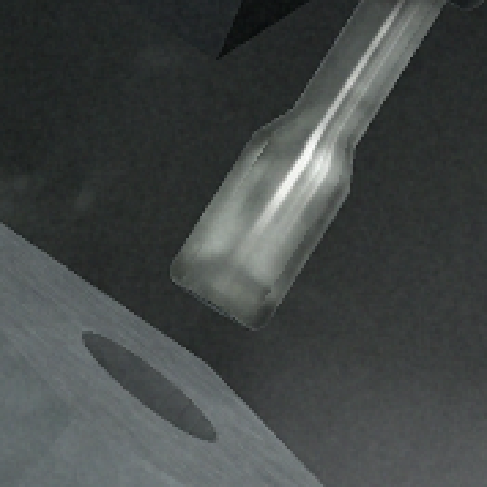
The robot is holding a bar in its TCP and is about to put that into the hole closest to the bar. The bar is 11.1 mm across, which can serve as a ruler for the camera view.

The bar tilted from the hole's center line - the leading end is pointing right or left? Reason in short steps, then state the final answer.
Leading end at (211, 306)
30 mm back along its center line: (370, 54)
If it were straight, that would be at (403, 72)
The difference has a component of 37.6 px left
At about 10.18 px/mm, that's 37.6 / 10.18 = 3.7 mm
Its tail end leans asin(3.7 / 30) = 7° that way, so its leading end points right
Answer: right
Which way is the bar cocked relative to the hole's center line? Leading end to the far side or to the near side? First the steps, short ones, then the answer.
If it were straight, the bar would be seen about 81° from end-on
It's seen about 93° from end-on
Its tail end leans 93 - 81 = 12° to the far side, so its leading end points to the near side
Answer: near side
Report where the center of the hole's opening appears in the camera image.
(150, 386)
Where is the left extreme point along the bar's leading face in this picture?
(163, 276)
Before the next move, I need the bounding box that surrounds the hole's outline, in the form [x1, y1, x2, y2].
[81, 331, 217, 442]
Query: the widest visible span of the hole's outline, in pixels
173 px
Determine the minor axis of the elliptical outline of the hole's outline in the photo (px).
35 px
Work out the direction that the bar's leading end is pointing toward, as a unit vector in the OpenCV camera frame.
[-0.52, 0.85, -0.06]
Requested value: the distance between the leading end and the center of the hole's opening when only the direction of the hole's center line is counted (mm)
10.3 mm
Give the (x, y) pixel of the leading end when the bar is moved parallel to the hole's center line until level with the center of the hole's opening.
(147, 385)
